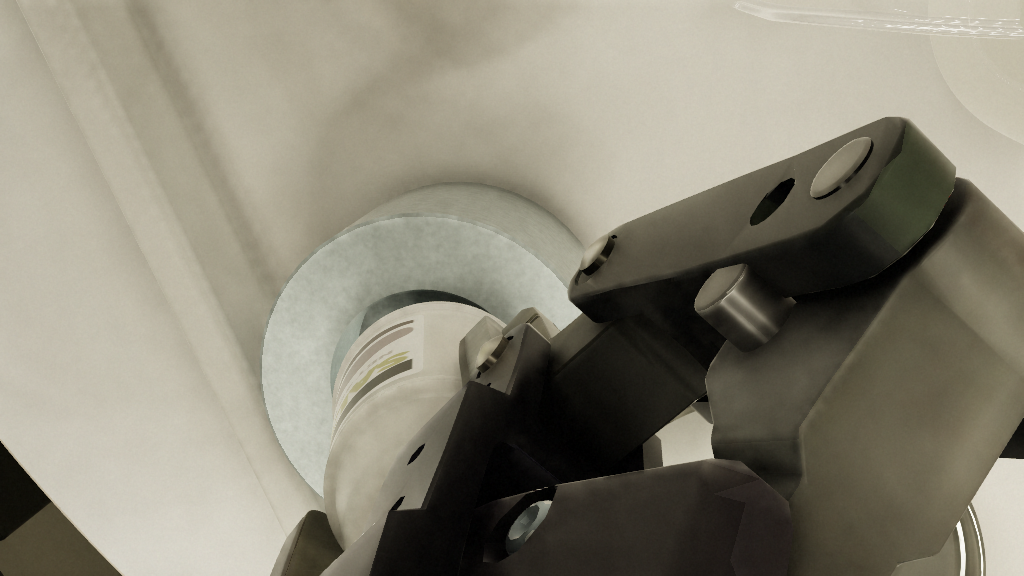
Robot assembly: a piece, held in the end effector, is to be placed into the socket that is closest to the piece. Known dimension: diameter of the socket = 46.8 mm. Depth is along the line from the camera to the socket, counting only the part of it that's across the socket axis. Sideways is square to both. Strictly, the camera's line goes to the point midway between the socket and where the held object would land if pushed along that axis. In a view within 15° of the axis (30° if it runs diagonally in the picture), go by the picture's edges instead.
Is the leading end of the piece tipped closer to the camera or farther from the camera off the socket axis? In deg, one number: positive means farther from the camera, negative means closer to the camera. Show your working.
Leading end at x=439, y=403
10 mm back along its center line: x=439, y=417
If it were straight, that would be at x=429, y=421
The difference has a component of 7.7 px closer to the camera
At about 4.38 px/mm, that's 7.7 / 4.38 = 1.8 mm
Its back end leans asin(1.8 / 10) = 10° that way, so its leading end points farther from the camera
Final answer: 10

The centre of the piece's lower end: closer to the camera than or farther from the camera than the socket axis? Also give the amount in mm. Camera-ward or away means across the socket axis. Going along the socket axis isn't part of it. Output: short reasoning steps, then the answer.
Leading end at x=439, y=403, socket at x=428, y=387
Gap along the axis ≈ 10.9 mm
Pushed straight in, it lands at x=448, y=385
Its miss has a component of 11.0 px closer to the camera
Scale that way ≈ 4.01 px/mm
Offset = 11.0 / 4.01 = 2.7 mm
Final answer: 2.7 mm closer

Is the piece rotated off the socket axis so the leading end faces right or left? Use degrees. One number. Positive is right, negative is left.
-8

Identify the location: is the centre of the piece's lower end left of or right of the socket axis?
right
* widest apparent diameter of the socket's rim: 203 px
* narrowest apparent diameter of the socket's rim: 186 px
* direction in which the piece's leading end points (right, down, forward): [-0.08, -0.17, 0.98]
